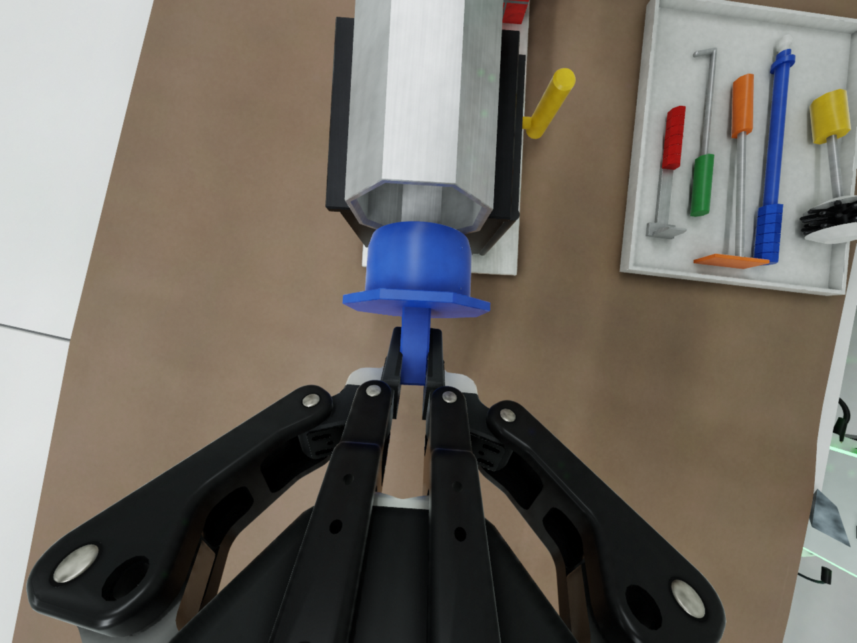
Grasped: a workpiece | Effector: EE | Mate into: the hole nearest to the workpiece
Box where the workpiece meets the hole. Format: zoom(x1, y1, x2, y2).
zoom(210, 70, 540, 400)
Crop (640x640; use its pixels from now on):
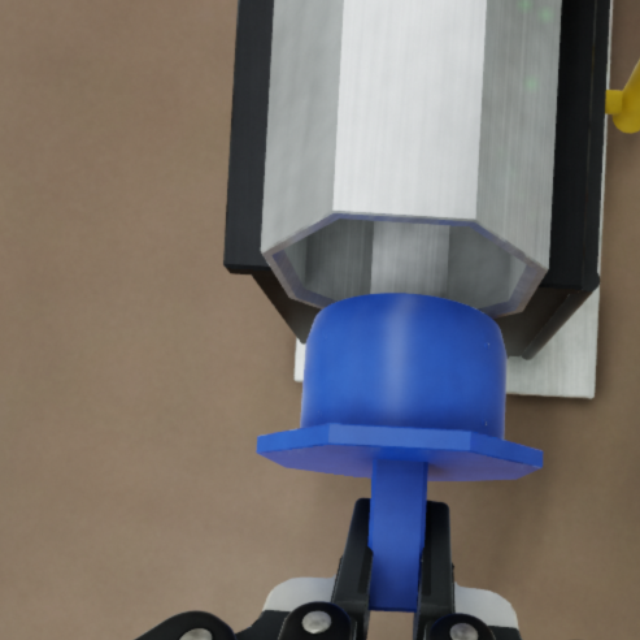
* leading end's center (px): [408, 334]
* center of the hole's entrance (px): [406, 285]
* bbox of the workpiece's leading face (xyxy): [312, 291, 502, 364]
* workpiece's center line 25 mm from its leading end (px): [402, 435]
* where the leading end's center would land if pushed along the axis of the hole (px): [409, 304]
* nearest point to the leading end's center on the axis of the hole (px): [404, 319]
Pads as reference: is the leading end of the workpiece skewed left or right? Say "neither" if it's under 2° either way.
left
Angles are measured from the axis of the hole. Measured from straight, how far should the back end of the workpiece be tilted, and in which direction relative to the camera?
4°, away from the camera
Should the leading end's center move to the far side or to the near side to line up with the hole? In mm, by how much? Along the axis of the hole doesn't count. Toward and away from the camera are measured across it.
11 mm to the near side
